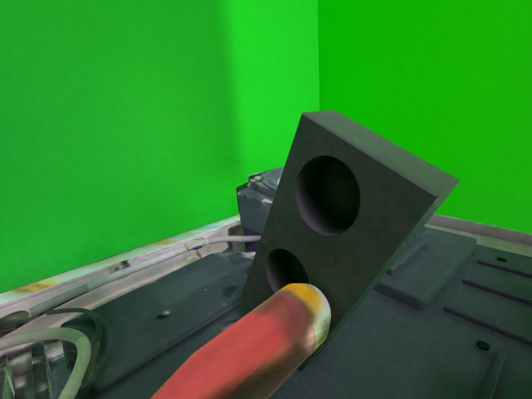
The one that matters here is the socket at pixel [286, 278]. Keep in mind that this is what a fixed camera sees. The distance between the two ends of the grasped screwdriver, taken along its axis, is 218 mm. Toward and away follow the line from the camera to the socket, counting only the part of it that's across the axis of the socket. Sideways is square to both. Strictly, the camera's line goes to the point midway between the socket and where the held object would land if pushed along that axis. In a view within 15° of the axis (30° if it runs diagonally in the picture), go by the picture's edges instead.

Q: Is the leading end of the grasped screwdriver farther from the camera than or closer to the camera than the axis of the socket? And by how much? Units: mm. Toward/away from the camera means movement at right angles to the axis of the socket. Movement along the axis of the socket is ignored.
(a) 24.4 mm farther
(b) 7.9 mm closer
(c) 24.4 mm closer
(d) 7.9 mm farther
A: b

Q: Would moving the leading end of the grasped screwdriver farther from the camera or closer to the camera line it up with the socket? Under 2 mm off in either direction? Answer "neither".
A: farther

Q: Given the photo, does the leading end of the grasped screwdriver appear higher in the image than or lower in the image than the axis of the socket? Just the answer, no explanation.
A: lower

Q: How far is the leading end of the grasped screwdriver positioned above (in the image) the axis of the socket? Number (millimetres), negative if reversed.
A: -17.0

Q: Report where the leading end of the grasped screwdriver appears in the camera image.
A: (312, 304)

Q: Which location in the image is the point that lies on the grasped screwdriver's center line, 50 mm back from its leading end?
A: (224, 376)

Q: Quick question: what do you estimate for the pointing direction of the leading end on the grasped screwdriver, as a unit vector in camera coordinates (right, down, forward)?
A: [0.73, -0.27, 0.63]

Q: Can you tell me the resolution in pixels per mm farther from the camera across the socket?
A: 1.2

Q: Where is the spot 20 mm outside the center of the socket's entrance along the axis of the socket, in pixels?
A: (256, 296)

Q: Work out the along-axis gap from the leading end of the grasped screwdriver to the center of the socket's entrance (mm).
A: 1.0 mm

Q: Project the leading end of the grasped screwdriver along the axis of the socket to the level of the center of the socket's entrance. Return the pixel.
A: (314, 303)
